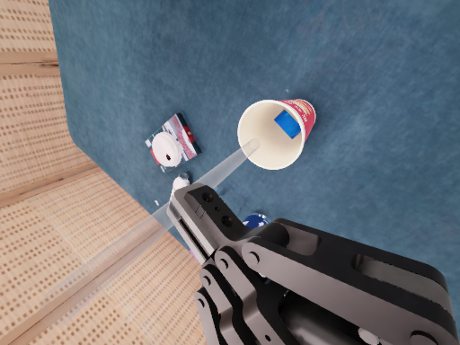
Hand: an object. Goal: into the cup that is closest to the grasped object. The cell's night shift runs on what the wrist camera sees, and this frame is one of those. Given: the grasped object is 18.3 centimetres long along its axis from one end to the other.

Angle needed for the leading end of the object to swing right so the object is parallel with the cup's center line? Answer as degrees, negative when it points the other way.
6

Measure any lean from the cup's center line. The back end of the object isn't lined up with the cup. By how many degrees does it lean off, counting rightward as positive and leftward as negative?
+6°

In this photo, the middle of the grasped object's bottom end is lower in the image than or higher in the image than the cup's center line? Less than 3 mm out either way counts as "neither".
neither
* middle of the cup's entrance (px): (267, 137)
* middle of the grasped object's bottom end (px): (255, 143)
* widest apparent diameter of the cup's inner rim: 67 px
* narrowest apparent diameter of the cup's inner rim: 61 px
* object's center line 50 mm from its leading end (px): (233, 161)
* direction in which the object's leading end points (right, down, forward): [0.45, -0.40, 0.80]
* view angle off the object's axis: 26°
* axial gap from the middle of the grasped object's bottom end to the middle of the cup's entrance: 29.3 mm
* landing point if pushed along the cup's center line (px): (266, 136)
